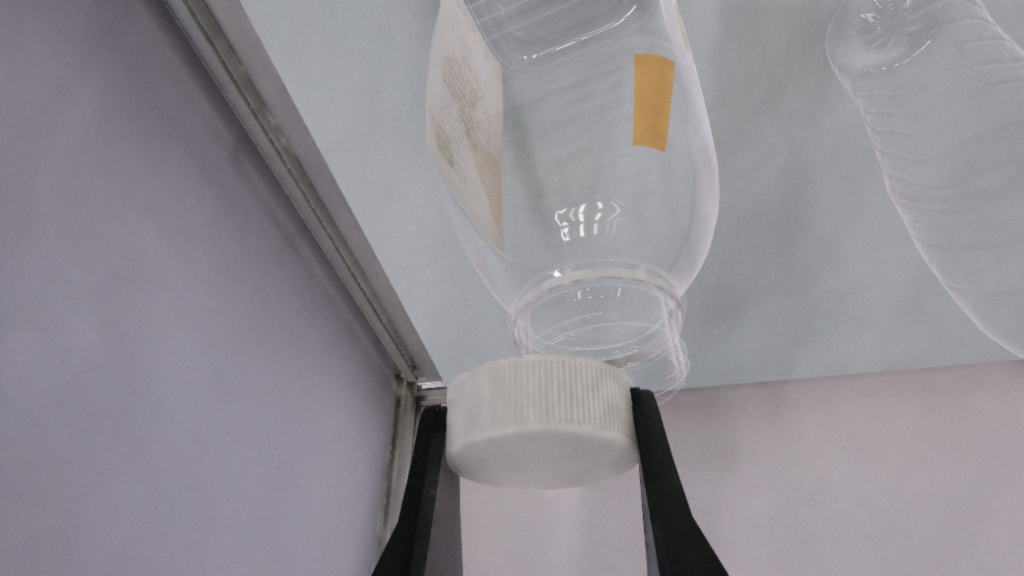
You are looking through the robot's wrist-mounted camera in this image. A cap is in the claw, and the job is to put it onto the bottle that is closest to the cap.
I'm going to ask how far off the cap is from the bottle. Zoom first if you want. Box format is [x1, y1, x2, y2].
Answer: [340, 76, 840, 576]
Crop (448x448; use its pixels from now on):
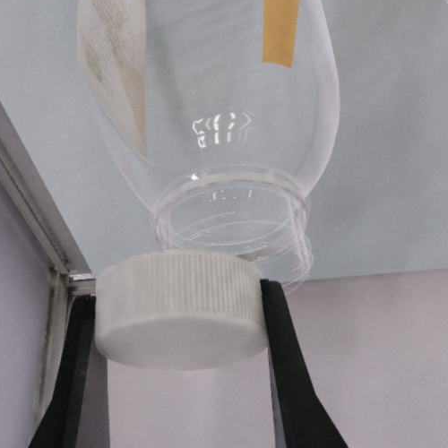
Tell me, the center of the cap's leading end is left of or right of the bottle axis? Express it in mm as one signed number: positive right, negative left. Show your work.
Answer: Leading end at [179, 286], bottle at [236, 277]
Gap along the axis ≈ 2.2 mm
Pushed straight on, it lands at [179, 279]
Its miss has a component of 57.2 px left
Scale that way ≈ 3.87 px/mm
Offset = 57.2 / 3.87 = 14.8 mm
=> -14.8
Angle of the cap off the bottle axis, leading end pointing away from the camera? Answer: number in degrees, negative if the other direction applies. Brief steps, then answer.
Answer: If it were straight, the cap would be seen about 63° from end-on
It's seen about 66° from end-on
Its tail end leans 66 - 63 = 3° farther from the camera, so its leading end points closer to the camera
=> -3
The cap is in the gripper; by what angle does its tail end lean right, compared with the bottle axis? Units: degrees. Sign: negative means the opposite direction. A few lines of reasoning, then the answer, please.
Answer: Leading end at [179, 286]
10 mm back along its center line: [180, 324]
If it were straight, that would be at [181, 323]
The difference has a component of 0.6 px left
At about 4.06 px/mm, that's 0.6 / 4.06 = 0.1 mm
Its tail end leans asin(0.1 / 10) = 1° that way, so its leading end points right
=> -1
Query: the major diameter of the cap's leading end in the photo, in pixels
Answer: 168
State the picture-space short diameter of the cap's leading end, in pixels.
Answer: 69
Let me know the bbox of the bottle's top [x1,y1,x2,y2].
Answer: [165, 239, 310, 307]
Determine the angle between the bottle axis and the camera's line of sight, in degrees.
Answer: 63
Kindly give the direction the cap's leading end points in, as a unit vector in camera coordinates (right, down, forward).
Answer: [-0.01, -0.83, 0.56]
